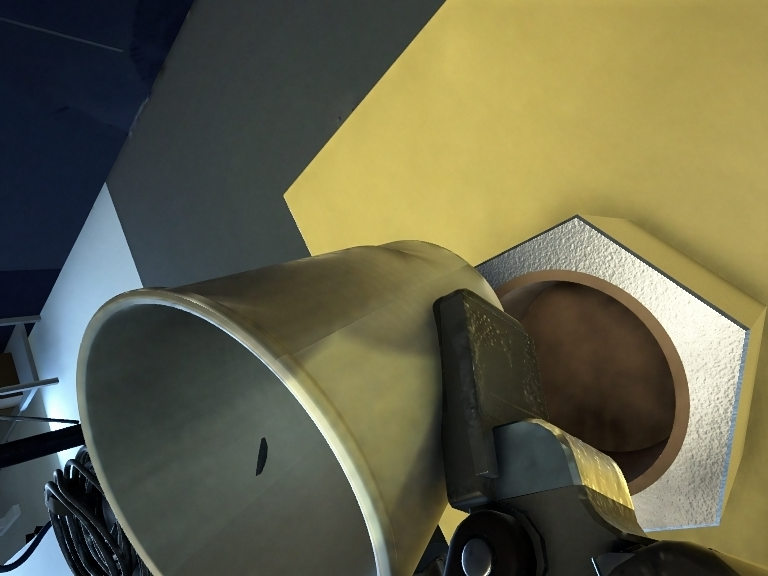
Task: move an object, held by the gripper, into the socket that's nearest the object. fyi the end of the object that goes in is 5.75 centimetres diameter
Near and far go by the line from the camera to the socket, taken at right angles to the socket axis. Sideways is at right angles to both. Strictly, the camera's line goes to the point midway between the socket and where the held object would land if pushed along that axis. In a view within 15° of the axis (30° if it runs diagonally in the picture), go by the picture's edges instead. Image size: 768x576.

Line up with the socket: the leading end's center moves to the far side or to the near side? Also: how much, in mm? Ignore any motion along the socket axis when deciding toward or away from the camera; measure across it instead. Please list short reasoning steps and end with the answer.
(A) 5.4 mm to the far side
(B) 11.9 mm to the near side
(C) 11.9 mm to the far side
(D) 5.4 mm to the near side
Leading end at x=423, y=329, socket at x=558, y=385
Gap along the axis ≈ 35.6 mm
Pushed straight in, it lands at x=489, y=314
Its miss has a component of 35.6 px to the far side
Scale that way ≈ 3.0 px/mm
Offset = 35.6 / 3.0 = 11.9 mm
Final answer: B
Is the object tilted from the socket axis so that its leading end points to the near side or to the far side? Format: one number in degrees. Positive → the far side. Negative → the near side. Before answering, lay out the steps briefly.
If it were straight, the object would be seen about 37° from end-on
It's seen about 35° from end-on
Its tail end leans 37 - 35 = 2° to the near side, so its leading end points to the far side
Final answer: +2
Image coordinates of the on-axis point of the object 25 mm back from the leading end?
x=372, y=369
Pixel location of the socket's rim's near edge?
x=666, y=351
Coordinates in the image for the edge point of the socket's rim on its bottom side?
x=604, y=490
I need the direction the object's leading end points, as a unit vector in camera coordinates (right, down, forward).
[0.52, -0.29, 0.81]
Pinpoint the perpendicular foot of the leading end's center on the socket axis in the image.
x=501, y=418
